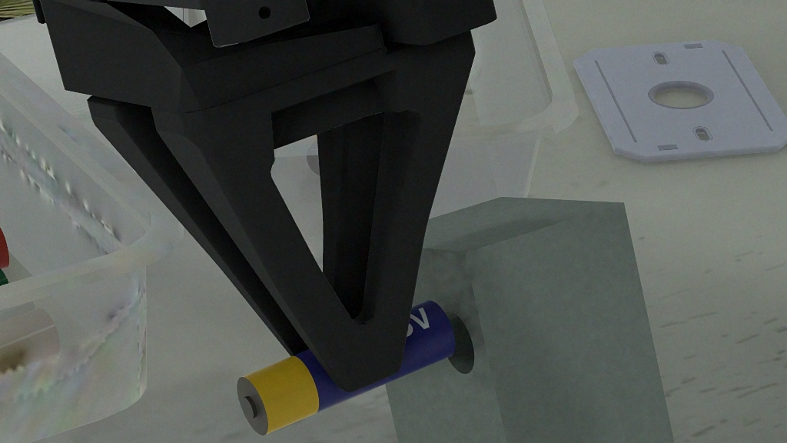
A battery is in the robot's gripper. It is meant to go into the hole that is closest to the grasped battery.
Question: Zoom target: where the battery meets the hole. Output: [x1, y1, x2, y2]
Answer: [230, 133, 540, 443]
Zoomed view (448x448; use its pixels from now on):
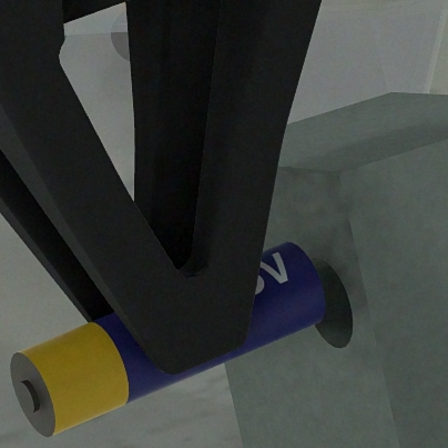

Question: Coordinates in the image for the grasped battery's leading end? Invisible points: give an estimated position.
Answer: (302, 282)

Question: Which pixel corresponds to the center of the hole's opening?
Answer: (327, 303)

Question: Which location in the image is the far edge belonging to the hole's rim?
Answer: (307, 309)

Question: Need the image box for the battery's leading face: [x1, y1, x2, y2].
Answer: [279, 240, 326, 323]

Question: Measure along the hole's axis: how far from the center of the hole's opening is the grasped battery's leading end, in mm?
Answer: 4.1 mm

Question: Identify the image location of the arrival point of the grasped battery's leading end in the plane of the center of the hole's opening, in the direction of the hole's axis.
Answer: (325, 274)

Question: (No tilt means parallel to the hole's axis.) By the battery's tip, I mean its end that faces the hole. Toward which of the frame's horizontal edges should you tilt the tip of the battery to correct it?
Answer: Toward the bottom edge

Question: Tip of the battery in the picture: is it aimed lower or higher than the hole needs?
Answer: higher

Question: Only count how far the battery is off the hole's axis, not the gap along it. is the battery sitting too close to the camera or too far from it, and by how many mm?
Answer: too close to the camera, 2.2 mm

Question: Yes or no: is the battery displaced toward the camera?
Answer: Yes

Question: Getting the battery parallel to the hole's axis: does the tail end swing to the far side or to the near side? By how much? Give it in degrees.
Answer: 1.1° to the near side

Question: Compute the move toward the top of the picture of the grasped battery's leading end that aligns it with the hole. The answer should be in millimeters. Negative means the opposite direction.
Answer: -4.3
